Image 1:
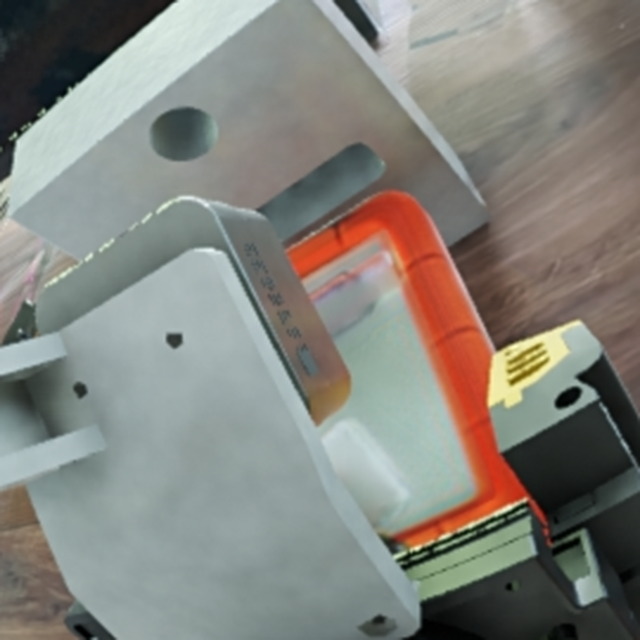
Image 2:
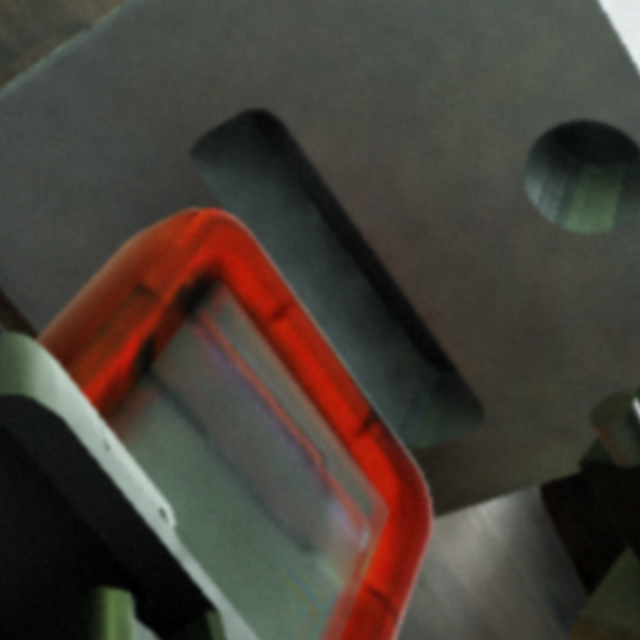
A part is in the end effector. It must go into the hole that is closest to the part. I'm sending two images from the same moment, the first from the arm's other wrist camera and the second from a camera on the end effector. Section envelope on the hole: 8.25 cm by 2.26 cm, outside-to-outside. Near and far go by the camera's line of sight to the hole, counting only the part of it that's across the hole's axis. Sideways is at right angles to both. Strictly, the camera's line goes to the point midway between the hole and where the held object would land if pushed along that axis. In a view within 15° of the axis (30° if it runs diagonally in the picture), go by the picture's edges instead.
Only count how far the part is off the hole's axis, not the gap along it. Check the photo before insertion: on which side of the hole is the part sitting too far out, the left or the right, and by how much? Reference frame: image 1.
The right, 8 mm

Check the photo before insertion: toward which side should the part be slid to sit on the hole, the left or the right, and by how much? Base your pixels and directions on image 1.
The left, 8 mm

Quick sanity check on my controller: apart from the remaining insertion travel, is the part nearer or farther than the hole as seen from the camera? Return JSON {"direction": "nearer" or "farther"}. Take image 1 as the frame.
{"direction": "farther"}

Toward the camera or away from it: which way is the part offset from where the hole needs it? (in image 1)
Away

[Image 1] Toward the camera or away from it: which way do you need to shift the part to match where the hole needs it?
Toward
